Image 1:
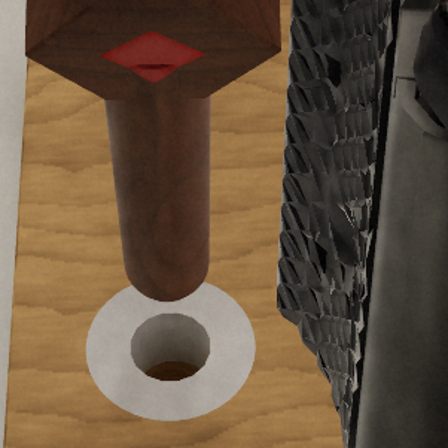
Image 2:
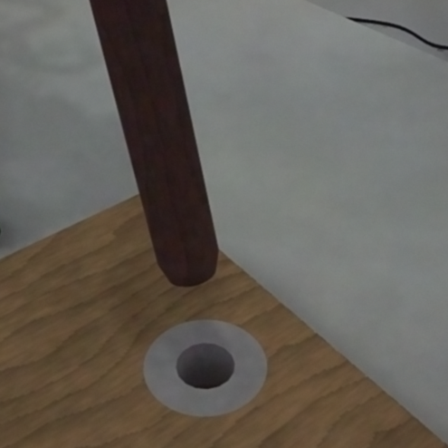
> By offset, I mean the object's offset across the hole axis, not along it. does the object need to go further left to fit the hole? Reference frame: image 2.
no
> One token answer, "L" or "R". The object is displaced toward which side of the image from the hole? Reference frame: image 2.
L
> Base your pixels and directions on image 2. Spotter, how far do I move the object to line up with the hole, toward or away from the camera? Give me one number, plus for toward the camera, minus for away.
+2.0 mm
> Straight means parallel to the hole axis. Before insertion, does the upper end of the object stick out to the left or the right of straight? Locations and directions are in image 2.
left
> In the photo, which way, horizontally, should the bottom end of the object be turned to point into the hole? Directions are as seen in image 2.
Left
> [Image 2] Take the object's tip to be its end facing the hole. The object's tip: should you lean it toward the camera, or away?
away
